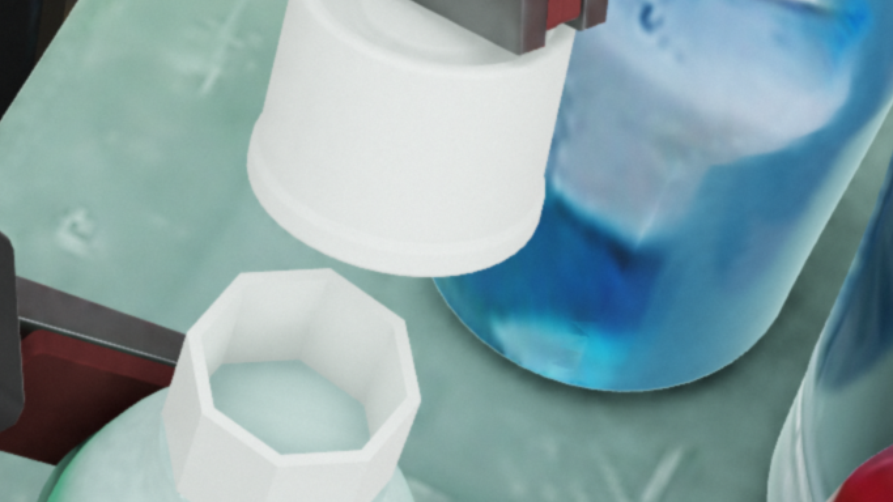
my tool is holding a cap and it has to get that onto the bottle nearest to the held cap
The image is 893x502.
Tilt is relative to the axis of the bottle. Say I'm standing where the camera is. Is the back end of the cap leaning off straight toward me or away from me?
Away

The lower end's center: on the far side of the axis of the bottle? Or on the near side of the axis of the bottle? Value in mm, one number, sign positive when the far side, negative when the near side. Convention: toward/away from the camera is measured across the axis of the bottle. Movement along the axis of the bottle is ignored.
+9.3

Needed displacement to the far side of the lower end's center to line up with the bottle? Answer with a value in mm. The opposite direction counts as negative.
-9.3
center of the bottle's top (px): (303, 366)
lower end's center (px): (391, 194)
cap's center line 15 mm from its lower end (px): (418, 78)
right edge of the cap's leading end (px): (536, 233)
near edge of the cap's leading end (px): (357, 276)
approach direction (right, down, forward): [-0.17, 0.51, 0.84]
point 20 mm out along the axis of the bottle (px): (337, 268)
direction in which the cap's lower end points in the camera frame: [-0.17, 0.79, 0.60]
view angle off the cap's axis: 55 degrees
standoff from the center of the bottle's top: 22.5 mm
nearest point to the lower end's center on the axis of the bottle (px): (342, 255)
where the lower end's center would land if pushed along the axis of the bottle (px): (352, 306)
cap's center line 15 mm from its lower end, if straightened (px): (419, 116)
